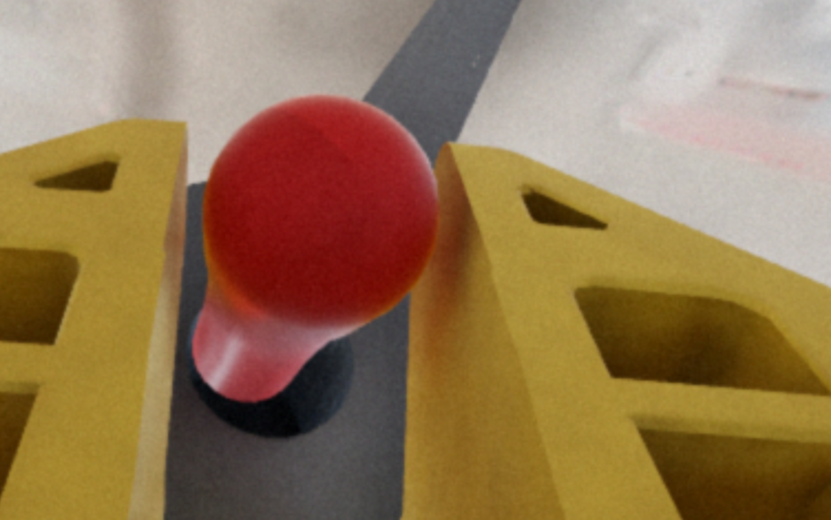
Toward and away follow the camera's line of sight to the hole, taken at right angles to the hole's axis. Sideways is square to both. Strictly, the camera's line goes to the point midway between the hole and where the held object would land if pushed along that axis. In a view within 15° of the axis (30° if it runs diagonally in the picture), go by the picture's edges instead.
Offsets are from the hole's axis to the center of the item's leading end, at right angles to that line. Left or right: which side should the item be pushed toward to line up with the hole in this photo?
right
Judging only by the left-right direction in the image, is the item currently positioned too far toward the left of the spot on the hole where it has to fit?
Yes
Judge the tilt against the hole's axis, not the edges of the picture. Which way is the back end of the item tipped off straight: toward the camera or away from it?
The back end is tipped toward the camera.
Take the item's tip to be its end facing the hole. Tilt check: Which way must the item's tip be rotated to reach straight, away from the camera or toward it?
The tip must be rotated 8° toward the camera.
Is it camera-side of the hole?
Yes.
